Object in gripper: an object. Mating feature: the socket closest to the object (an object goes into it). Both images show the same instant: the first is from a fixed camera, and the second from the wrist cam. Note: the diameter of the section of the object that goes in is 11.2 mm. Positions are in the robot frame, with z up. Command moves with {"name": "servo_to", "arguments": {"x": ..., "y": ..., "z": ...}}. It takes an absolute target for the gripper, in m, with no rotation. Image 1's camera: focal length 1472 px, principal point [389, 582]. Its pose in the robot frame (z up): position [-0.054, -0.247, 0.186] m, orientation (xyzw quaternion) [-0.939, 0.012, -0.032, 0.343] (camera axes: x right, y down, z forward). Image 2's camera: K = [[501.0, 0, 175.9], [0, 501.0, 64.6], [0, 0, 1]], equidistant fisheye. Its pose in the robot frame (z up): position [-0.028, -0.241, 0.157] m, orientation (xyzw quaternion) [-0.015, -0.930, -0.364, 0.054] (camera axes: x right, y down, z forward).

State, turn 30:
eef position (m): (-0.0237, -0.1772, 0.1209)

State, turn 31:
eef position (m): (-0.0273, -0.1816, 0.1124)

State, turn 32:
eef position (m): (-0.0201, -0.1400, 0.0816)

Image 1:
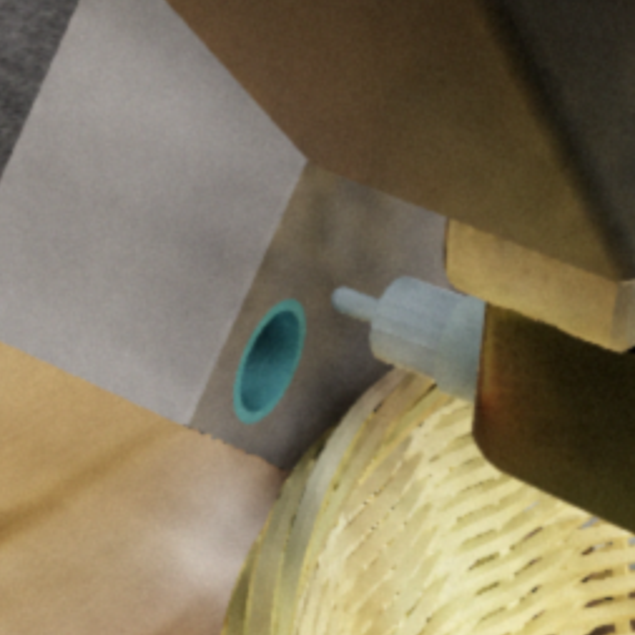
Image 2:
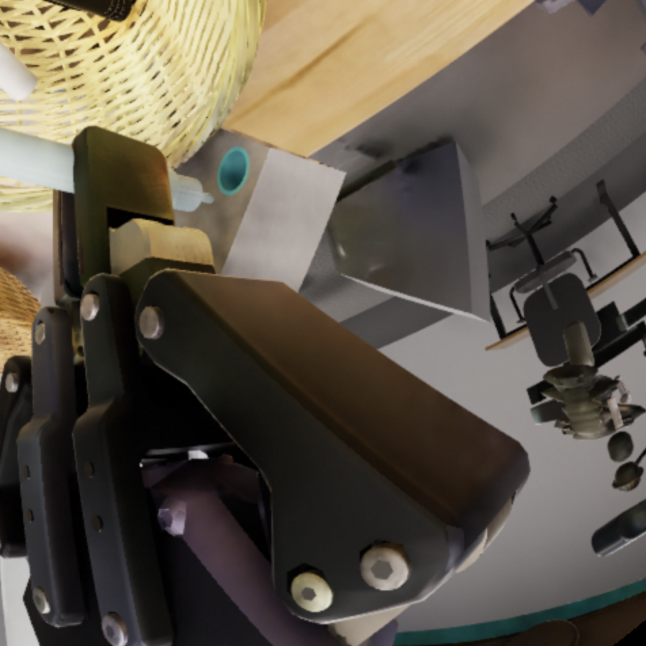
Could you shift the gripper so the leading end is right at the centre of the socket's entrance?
{"name": "servo_to", "arguments": {"x": -0.0270, "y": -0.1426, "z": 0.0742}}
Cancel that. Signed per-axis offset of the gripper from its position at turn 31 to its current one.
(0.0072, 0.0416, -0.0308)
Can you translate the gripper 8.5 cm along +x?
{"name": "servo_to", "arguments": {"x": 0.0649, "y": -0.1400, "z": 0.0816}}
